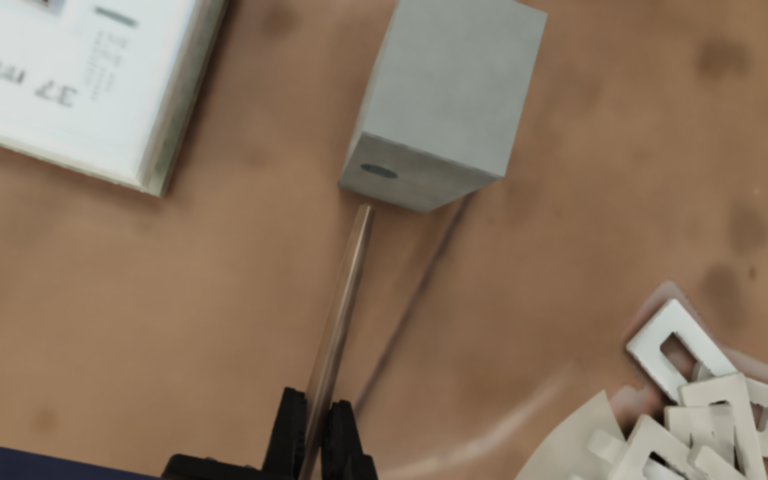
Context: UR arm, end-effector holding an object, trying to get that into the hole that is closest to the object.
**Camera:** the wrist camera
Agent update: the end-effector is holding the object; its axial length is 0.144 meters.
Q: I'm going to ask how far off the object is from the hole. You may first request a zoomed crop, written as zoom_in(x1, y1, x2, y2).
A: zoom_in(270, 150, 450, 330)
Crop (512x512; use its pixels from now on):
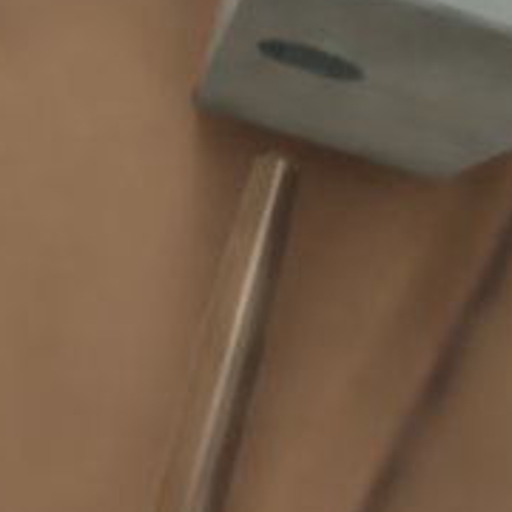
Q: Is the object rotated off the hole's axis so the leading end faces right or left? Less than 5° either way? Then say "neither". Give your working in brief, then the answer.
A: Leading end at [282, 153]
30 mm back along its center line: [216, 405]
If it were straight, that would be at [209, 404]
The difference has a component of 6.3 px right
At about 8.79 px/mm, that's 6.3 / 8.79 = 0.7 mm
Its back end leans asin(0.7 / 30) = 1° that way, so its leading end points left
So: neither
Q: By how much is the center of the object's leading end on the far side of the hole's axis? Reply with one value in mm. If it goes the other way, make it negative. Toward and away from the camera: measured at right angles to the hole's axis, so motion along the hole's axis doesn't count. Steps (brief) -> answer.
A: Leading end at [282, 153], hole at [312, 61]
Gap along the axis ≈ 10.5 mm
Pushed straight in, it lands at [307, 68]
Its miss has a component of 8.0 px away from the camera
Scale that way ≈ 1.84 px/mm
Offset = 8.0 / 1.84 = 4.3 mm
So: 4.3
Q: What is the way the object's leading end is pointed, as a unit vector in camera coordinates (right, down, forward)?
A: [0.25, -0.96, 0.09]
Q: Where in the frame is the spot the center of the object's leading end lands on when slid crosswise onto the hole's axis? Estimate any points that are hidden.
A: [287, 148]
